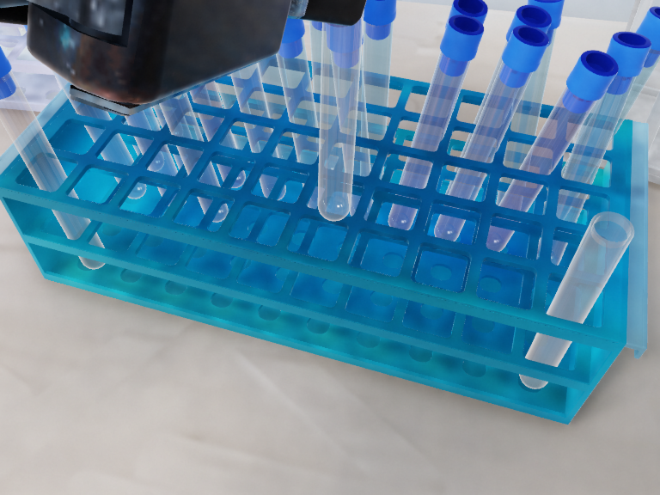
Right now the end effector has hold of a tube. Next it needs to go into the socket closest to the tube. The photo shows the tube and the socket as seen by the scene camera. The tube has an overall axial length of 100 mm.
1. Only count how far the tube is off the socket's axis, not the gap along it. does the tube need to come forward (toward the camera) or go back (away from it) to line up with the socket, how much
forward, 3.8 mm
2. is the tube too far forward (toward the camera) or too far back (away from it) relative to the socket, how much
too far back, 3.8 mm
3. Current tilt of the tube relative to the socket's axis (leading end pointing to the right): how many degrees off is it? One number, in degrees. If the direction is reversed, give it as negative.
-3
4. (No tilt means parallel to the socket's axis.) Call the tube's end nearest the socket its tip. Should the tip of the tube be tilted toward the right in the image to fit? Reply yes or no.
yes
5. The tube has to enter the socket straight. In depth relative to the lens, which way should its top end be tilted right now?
Toward the lens
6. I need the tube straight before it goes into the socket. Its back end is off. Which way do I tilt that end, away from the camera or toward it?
Toward the camera.
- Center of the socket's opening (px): (318, 236)
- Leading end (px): (333, 217)
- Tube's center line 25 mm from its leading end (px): (336, 158)
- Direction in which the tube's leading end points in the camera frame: [-0.03, 0.76, 0.64]
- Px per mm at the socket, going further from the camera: 2.1
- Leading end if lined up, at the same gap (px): (317, 226)
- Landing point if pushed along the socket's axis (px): (333, 228)
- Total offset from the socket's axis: 6.9 mm
